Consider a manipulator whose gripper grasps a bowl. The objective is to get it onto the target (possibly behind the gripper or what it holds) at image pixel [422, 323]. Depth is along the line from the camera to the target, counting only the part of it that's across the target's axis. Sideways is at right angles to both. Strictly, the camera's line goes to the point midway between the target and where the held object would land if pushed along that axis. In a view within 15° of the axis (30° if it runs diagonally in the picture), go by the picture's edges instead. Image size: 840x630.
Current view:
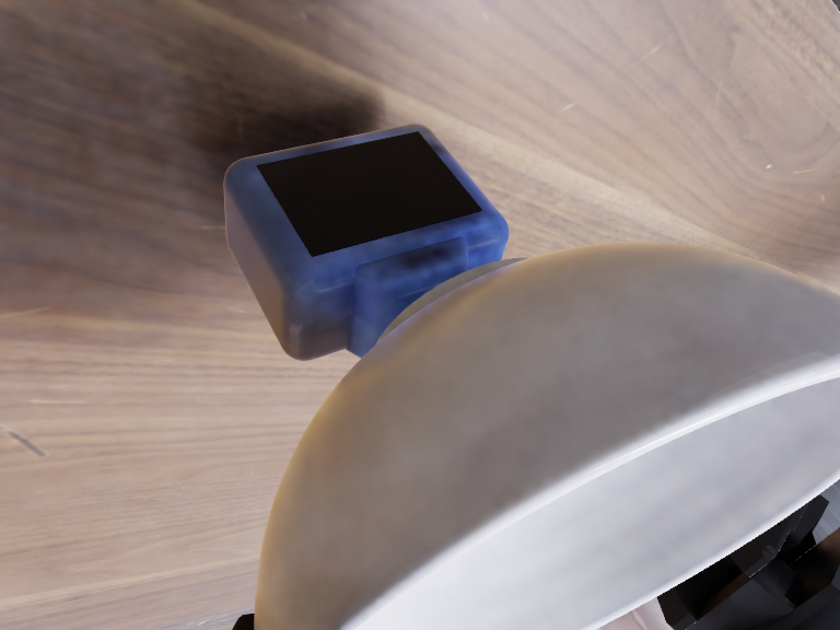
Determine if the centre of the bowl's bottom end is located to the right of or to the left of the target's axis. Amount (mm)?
Right, 8.5 mm
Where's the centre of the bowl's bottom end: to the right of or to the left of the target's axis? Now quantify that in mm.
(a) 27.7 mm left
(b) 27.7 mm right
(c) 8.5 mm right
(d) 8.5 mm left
c
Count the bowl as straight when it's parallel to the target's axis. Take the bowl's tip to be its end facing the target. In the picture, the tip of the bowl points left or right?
right
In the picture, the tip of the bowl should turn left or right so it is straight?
left
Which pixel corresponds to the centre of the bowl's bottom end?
(471, 334)
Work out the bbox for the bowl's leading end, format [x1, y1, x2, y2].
[368, 257, 569, 400]
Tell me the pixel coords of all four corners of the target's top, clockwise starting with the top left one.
(392, 296), (470, 272), (448, 347), (377, 371)
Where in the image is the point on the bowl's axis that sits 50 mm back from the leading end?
(571, 513)
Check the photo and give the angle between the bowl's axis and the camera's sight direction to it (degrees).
62°
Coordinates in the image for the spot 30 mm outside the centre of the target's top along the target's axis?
(483, 415)
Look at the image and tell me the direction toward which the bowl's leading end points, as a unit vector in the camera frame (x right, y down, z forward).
[-0.40, -0.76, 0.52]
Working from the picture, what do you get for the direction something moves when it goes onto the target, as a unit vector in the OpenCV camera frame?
[-0.48, -0.71, 0.51]
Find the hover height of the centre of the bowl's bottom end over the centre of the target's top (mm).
10.5 mm
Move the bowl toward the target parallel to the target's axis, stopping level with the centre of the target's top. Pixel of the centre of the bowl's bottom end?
(450, 305)
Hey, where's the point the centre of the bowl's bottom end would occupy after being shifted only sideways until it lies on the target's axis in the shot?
(442, 354)
